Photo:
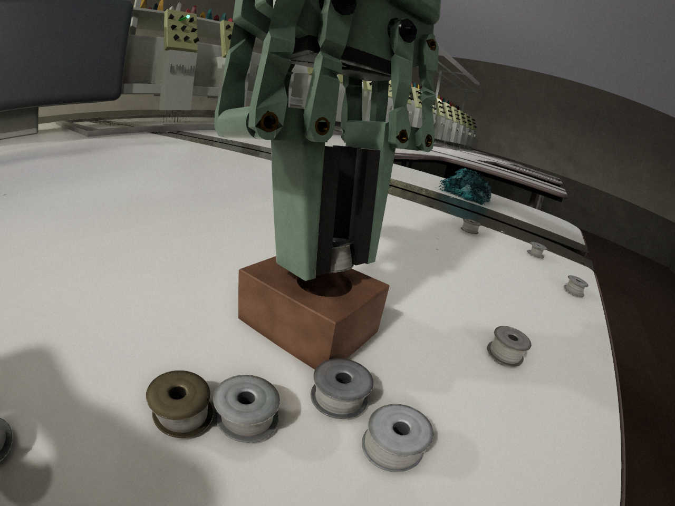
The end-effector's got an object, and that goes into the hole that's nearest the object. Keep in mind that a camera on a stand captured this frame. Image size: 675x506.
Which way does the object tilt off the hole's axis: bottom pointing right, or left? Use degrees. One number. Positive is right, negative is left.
+11
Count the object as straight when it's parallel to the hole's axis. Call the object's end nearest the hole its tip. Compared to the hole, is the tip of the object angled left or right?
Right.
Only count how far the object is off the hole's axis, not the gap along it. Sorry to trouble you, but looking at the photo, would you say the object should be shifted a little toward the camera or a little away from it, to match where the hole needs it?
toward
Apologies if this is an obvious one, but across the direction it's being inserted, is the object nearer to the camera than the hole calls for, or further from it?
further
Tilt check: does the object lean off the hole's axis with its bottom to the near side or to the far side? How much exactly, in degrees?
11° to the near side
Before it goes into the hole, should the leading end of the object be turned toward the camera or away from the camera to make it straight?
away
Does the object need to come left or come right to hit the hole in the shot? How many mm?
Left, 0.8 mm
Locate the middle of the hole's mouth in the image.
[324, 282]
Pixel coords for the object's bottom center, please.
[328, 267]
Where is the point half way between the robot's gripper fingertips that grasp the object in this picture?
[327, 256]
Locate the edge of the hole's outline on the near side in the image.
[322, 296]
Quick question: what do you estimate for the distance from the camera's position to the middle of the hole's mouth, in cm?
14.6 cm
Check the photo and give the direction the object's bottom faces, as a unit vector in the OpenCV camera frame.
[0.04, 0.98, 0.21]
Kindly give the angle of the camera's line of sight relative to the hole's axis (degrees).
62
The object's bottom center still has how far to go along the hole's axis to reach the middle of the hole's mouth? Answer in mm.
6.3 mm
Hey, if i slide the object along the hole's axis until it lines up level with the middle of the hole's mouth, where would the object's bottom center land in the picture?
[326, 280]
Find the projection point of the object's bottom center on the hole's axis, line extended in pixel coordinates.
[326, 269]
